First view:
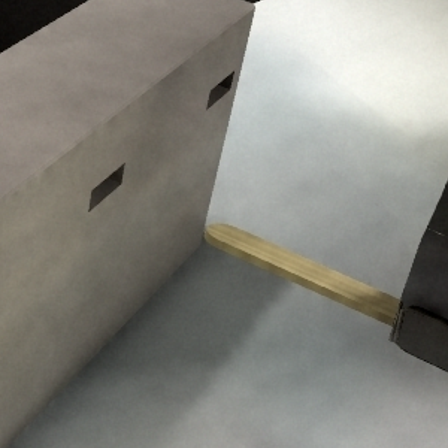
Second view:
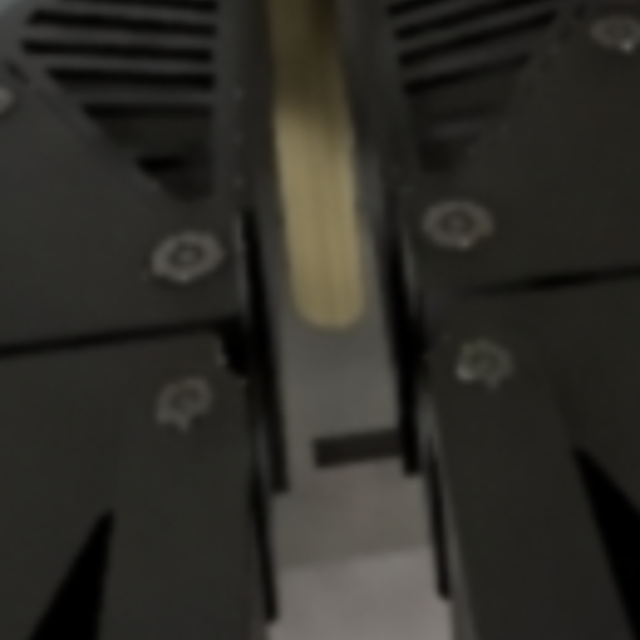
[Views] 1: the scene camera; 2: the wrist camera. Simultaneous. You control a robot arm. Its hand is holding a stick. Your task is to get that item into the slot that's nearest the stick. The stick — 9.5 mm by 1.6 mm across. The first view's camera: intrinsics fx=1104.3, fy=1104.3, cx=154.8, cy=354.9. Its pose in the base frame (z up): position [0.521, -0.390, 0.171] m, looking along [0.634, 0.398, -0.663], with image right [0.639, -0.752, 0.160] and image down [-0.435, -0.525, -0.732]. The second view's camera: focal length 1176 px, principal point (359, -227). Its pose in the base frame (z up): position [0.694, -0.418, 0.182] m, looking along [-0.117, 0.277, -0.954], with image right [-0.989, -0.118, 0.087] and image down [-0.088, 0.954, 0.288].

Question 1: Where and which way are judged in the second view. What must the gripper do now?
Turn the stick 14 degrees counterclockwise, as seen from its rear end. Move the stick 2 mm right. Then push it straight in.
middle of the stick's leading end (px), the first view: (208, 229)
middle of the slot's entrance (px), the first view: (106, 187)
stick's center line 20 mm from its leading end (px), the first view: (302, 271)
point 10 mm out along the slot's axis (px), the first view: (151, 207)
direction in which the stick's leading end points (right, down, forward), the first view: [-0.86, -0.42, 0.28]
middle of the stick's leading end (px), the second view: (332, 322)
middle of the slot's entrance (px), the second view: (357, 447)
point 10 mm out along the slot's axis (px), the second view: (351, 391)
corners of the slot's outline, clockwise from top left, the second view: (311, 439), (401, 426), (405, 456), (313, 469)
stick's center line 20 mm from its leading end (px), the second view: (319, 199)
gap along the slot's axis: 22 mm
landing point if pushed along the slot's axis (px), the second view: (346, 447)
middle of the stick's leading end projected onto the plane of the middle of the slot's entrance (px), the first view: (110, 185)
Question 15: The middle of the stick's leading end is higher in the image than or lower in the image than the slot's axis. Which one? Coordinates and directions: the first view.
higher
